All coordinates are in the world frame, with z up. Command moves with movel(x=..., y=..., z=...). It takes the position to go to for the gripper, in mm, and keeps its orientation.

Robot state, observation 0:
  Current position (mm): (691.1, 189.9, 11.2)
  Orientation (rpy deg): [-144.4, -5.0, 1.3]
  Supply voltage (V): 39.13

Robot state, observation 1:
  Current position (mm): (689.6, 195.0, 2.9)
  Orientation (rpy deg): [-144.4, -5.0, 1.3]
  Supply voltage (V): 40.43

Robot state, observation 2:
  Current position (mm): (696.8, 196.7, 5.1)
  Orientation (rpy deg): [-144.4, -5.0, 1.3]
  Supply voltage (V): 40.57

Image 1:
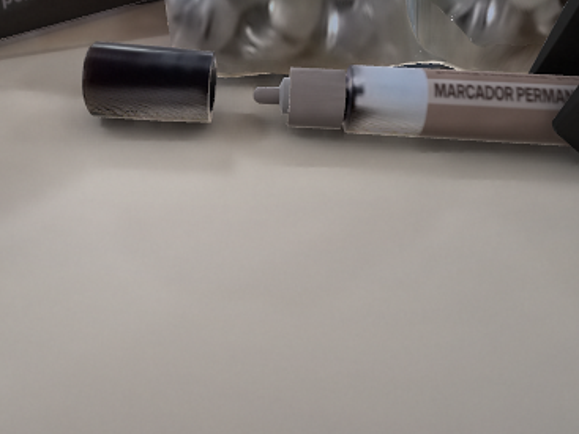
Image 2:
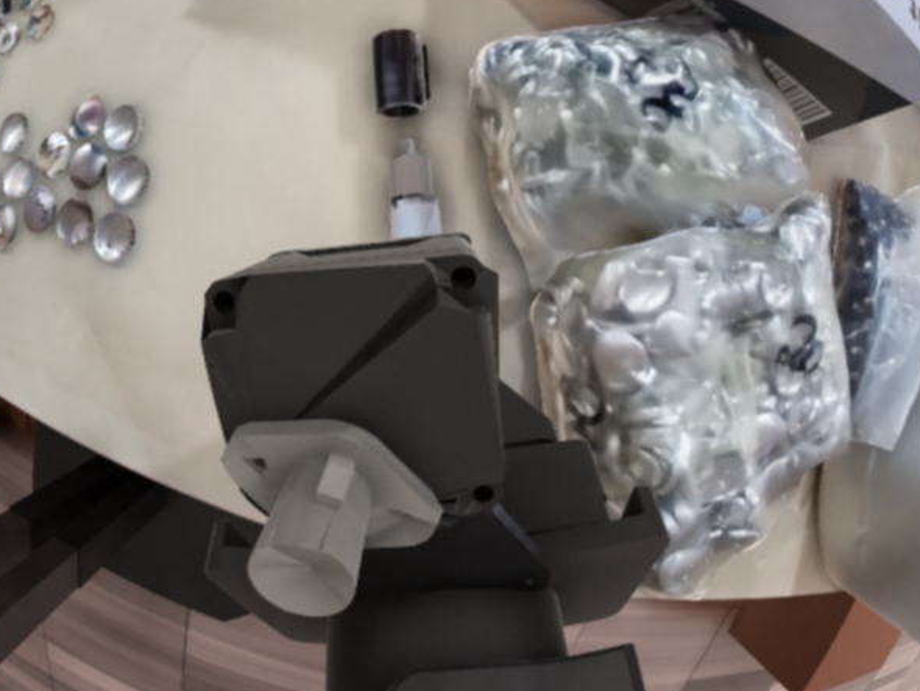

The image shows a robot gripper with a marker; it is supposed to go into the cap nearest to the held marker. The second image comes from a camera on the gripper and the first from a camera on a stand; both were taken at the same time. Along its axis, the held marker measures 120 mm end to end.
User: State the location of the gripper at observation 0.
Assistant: (691.1, 189.9, 11.2)
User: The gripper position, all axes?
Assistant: (696.8, 196.7, 5.1)
